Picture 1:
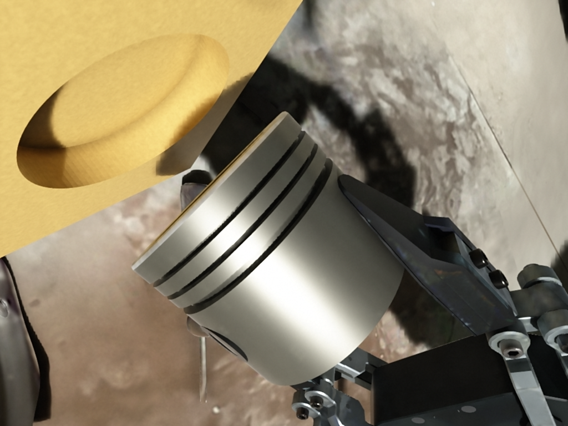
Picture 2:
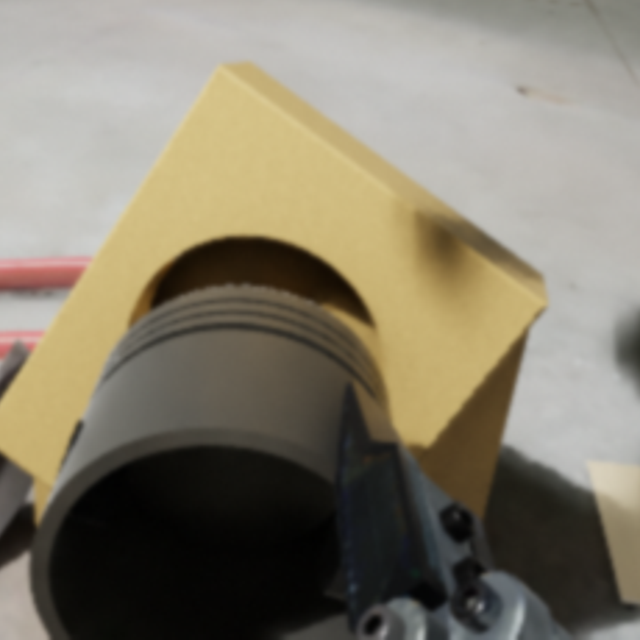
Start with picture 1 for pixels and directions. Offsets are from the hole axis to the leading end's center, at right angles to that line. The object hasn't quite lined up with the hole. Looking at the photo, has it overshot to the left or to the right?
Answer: It has overshot to the right.

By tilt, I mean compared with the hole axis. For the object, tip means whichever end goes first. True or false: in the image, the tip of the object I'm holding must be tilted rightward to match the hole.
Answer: True

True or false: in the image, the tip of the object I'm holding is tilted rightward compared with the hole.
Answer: False

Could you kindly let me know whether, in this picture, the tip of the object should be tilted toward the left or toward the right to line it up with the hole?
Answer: The tip should be tilted toward the right.

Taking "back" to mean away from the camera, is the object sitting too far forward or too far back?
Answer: too far back

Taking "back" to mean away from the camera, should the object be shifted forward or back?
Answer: forward

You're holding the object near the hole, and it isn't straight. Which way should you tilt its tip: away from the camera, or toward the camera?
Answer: away

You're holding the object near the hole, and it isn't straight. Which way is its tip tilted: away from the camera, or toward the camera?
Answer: toward

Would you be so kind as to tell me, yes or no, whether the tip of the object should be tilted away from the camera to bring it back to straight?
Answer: Yes
